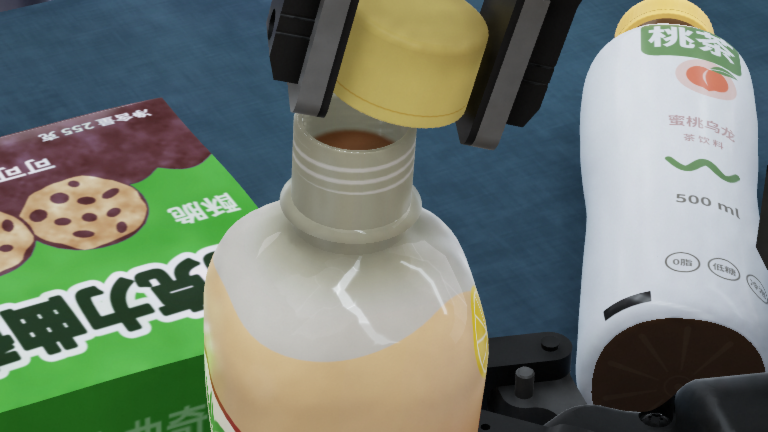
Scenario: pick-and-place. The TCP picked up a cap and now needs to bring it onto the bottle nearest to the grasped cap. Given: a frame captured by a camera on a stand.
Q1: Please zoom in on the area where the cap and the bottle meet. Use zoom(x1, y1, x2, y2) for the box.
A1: zoom(180, 0, 480, 300)
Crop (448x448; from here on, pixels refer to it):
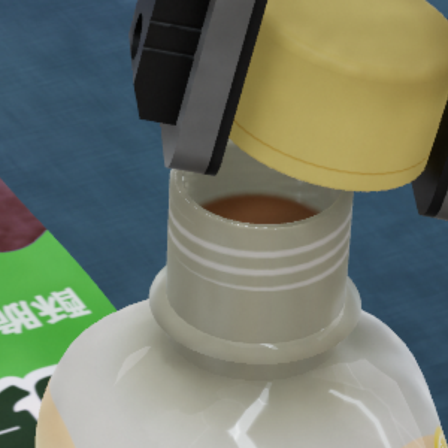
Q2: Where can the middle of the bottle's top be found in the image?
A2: [262, 178]
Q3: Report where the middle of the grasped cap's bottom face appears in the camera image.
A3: [319, 132]
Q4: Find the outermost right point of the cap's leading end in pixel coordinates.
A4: [426, 159]
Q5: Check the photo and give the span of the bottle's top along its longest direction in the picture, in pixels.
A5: 184
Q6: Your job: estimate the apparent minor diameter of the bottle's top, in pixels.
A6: 99
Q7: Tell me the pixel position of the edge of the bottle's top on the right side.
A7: [355, 183]
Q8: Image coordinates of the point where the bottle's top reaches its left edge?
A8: [169, 173]
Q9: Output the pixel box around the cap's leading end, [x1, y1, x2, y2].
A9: [212, 73, 426, 193]
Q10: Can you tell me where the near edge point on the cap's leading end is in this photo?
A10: [319, 187]
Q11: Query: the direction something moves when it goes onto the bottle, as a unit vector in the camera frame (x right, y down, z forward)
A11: [-0.05, 0.82, 0.57]
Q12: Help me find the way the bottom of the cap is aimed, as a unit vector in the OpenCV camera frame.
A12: [-0.26, 0.82, 0.51]
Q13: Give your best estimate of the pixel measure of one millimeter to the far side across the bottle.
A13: 3.9
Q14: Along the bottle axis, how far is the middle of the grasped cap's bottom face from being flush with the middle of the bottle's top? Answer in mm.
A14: 8.5 mm
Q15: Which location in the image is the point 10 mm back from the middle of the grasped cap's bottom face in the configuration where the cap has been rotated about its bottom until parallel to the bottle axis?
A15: [323, 69]
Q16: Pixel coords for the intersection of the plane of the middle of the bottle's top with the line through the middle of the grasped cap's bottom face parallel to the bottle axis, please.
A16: [316, 183]
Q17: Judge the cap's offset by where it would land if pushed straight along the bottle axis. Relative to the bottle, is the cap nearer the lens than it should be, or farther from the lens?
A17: Nearer
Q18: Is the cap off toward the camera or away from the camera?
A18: toward the camera
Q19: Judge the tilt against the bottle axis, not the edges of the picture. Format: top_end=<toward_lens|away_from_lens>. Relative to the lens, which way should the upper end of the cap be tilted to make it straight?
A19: top_end=toward_lens
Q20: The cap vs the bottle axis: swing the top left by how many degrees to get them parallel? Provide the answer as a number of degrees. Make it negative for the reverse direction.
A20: +12
